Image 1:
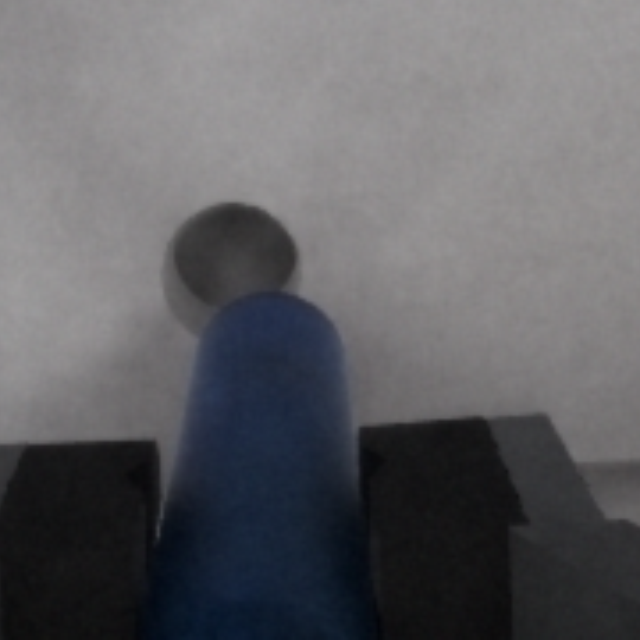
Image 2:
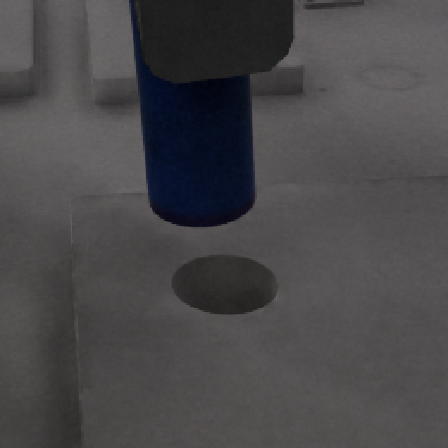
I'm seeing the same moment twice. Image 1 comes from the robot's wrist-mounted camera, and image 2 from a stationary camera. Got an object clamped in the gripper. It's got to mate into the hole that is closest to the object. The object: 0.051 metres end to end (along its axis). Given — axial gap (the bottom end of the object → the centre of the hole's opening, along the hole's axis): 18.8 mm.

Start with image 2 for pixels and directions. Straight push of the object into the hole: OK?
No. Swing the object's tail end 4 degrees to the right, pivoting on its leading end. Move the object 3.6 mm to the right and 5.7 mm away from the viewer. Then guide it straight in.
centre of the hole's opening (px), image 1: [231, 274]
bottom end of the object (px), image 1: [270, 365]
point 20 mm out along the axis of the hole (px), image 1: [219, 328]
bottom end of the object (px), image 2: [202, 201]
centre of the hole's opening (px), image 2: [224, 282]
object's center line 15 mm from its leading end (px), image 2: [195, 112]
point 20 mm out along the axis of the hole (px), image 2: [226, 175]
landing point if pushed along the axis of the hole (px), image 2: [201, 302]
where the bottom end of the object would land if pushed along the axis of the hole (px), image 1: [274, 309]

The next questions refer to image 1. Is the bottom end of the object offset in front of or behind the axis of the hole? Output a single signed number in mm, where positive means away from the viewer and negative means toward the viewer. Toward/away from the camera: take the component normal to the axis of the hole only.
3.4

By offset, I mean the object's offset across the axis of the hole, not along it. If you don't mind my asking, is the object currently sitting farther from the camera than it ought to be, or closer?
farther
